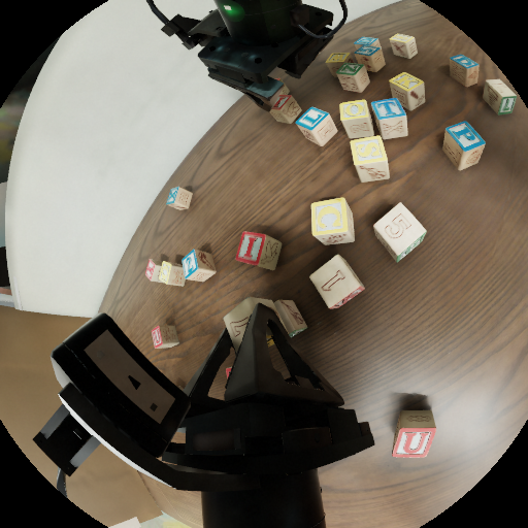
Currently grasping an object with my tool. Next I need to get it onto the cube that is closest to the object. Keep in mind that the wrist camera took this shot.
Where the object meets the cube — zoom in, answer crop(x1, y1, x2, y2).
crop(210, 270, 320, 380)
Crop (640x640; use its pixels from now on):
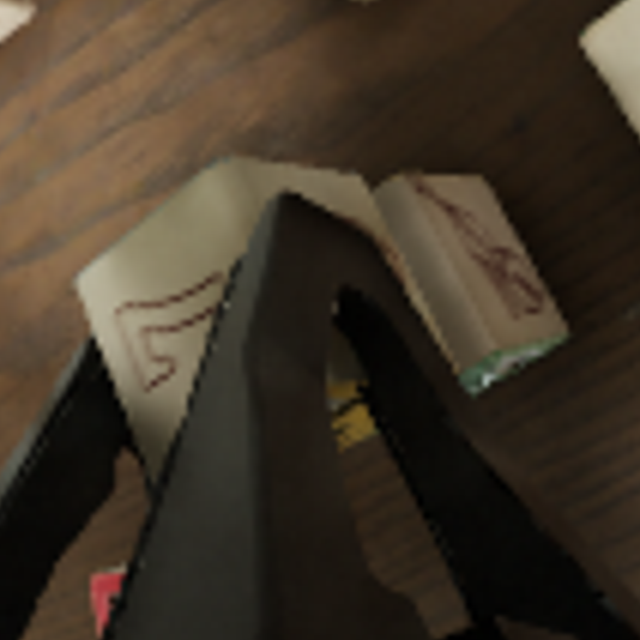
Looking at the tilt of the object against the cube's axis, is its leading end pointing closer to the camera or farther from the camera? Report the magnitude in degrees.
3 degrees closer
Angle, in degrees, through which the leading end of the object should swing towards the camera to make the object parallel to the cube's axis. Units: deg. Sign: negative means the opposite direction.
-3
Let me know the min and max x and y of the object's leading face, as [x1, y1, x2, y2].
[221, 176, 466, 474]
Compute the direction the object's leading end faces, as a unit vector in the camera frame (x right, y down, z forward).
[0.60, 0.22, 0.77]
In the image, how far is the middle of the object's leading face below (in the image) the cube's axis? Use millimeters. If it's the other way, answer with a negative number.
1.6
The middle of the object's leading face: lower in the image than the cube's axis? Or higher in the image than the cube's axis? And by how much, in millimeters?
1.6 mm lower
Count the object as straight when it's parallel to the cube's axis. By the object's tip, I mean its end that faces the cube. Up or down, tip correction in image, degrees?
Up 4°
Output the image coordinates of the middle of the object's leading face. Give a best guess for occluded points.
(335, 328)
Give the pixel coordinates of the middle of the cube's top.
(366, 312)
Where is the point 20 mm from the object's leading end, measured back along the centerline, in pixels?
(239, 329)
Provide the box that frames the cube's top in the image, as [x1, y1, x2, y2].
[254, 172, 492, 446]
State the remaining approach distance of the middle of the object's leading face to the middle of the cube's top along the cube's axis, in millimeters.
11.6 mm
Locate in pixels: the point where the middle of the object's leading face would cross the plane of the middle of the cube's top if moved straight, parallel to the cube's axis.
(379, 321)
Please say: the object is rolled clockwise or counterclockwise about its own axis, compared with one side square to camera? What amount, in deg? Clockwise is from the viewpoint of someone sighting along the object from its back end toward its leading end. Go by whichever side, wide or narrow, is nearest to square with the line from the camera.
29 degrees counterclockwise
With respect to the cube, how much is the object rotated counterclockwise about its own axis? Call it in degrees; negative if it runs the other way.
2
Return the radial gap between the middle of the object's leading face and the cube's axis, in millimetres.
2.5
